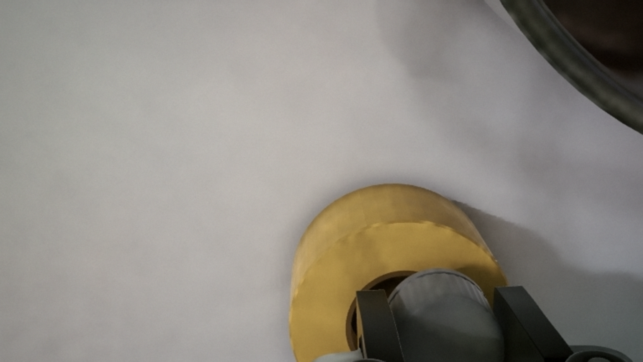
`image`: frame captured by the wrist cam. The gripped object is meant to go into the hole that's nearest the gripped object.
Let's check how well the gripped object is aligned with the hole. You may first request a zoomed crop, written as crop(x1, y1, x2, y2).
crop(330, 102, 590, 362)
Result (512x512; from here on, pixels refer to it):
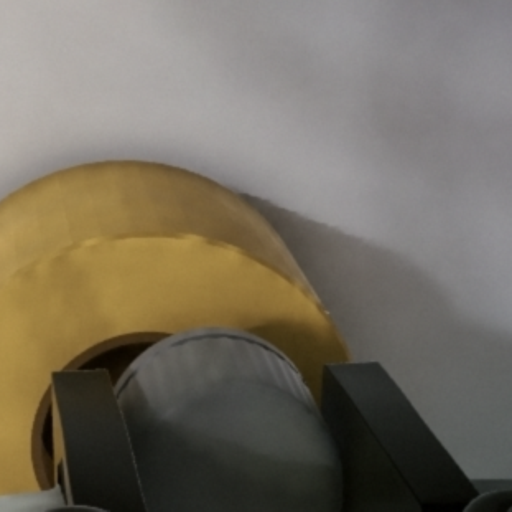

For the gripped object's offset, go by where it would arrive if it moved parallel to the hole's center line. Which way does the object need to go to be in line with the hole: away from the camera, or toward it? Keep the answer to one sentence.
It needs to go away from the camera.

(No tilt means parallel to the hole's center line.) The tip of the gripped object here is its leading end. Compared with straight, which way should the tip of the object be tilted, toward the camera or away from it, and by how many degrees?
Toward the camera, 3.7°

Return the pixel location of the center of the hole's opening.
(142, 442)

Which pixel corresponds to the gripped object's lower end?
(207, 436)

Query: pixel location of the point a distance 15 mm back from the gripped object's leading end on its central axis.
(229, 493)

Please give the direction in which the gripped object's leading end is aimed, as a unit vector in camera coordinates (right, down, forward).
[0.00, -0.24, 0.97]

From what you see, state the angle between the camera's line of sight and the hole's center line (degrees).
30.2 deg

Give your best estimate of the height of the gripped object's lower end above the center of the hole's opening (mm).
15 mm

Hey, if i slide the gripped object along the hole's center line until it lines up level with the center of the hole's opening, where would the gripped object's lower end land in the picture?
(188, 381)

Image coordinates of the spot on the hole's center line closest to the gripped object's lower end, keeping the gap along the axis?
(157, 501)

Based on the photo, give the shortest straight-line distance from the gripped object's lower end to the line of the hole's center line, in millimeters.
11 mm

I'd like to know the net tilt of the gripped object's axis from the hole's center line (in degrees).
3.7 deg
